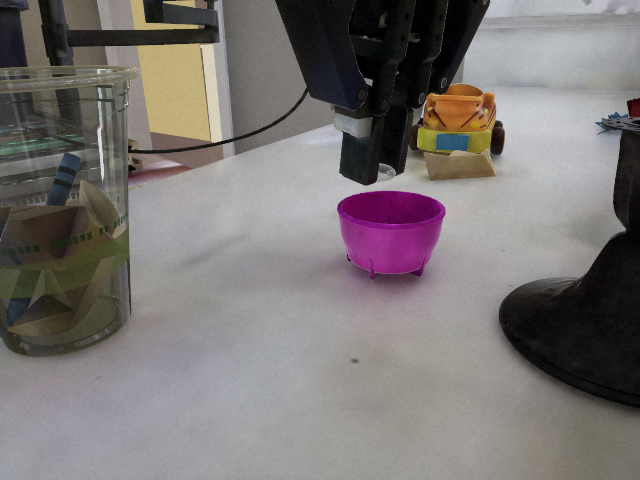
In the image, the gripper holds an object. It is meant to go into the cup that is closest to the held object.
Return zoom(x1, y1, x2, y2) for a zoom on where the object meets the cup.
zoom(260, 90, 490, 320)
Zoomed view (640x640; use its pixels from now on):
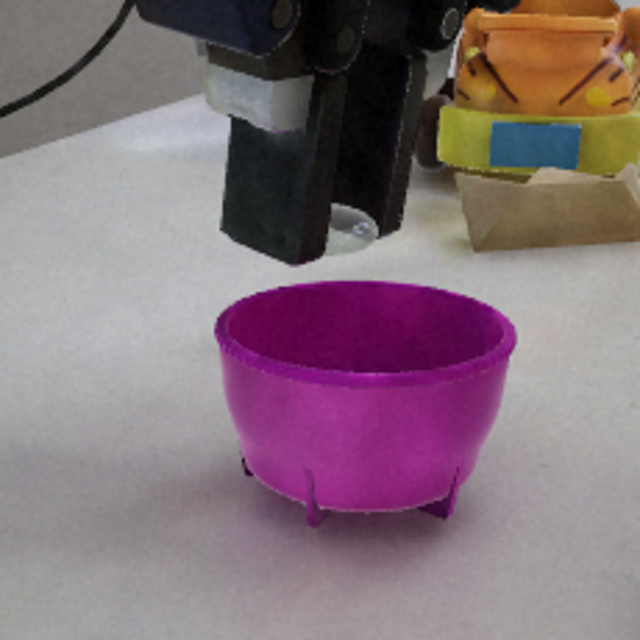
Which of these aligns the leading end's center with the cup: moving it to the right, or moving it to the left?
right
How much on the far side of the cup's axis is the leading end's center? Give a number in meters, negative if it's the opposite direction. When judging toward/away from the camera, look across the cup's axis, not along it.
0.007
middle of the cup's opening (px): [363, 323]
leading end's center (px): [324, 243]
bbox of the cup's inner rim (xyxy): [227, 282, 504, 372]
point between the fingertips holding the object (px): [310, 235]
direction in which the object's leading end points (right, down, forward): [0.01, 0.92, 0.39]
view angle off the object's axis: 74°
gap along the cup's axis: 0.014 m
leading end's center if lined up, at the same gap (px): [366, 254]
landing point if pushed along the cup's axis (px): [322, 310]
